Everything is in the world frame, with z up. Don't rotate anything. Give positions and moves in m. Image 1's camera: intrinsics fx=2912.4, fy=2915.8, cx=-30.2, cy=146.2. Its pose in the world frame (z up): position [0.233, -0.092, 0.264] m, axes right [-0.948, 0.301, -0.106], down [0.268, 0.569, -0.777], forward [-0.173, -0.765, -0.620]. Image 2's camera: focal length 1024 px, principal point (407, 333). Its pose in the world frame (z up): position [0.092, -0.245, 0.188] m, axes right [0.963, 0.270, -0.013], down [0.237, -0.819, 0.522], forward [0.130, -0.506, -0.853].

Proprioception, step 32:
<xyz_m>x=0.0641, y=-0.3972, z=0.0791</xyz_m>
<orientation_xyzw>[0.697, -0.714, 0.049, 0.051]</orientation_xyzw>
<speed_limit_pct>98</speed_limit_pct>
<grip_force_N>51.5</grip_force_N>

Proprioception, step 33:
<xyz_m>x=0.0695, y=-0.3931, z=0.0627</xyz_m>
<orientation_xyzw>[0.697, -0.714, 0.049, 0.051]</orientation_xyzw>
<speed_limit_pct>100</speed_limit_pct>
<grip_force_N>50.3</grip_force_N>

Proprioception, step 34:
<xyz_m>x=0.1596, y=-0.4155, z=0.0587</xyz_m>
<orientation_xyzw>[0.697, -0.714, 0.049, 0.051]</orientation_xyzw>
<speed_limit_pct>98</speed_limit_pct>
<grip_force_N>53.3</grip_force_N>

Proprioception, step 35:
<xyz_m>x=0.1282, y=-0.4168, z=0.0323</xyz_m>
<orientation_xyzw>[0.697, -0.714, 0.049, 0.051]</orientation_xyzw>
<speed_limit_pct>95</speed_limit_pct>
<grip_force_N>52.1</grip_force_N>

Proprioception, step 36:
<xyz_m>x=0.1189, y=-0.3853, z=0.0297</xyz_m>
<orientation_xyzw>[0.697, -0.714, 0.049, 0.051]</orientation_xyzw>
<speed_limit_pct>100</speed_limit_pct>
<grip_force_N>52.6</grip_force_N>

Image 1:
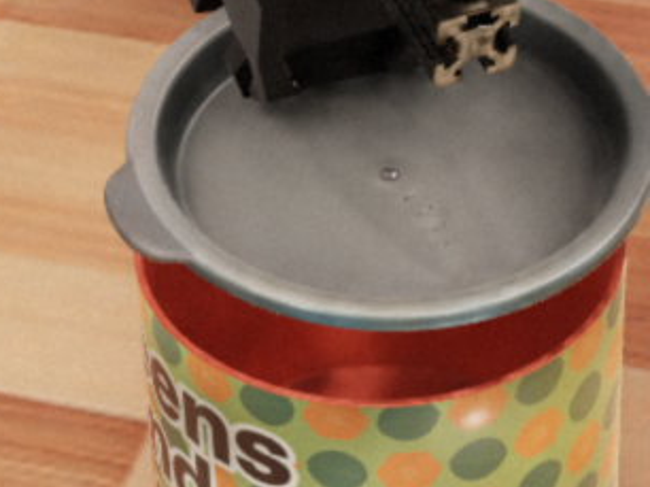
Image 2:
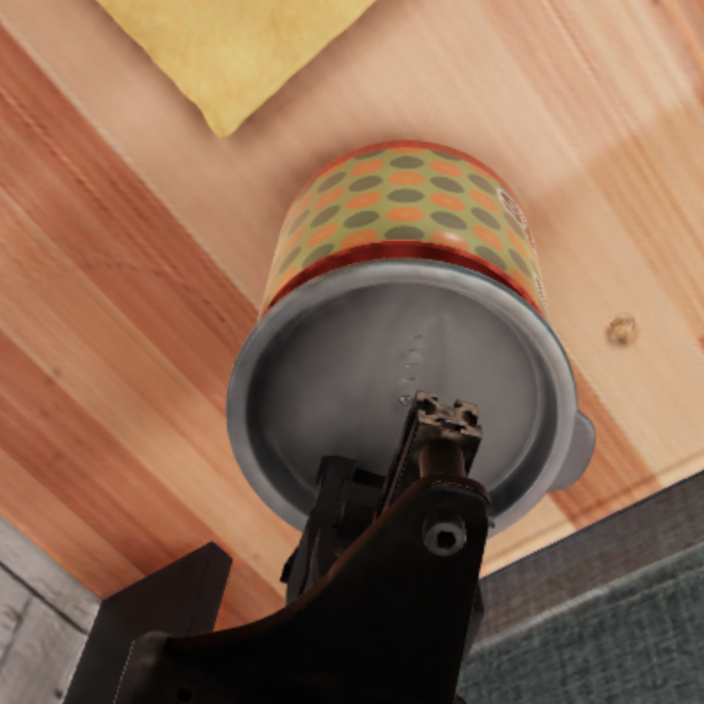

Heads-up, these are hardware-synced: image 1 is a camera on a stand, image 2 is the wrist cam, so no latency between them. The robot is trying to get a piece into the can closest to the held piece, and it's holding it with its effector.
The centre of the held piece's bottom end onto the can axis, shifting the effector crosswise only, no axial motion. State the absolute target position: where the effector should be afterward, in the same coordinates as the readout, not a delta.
x=0.1197, y=-0.3880, z=0.0297
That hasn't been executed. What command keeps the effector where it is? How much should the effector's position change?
x=0.0000, y=0.0000, z=0.0000
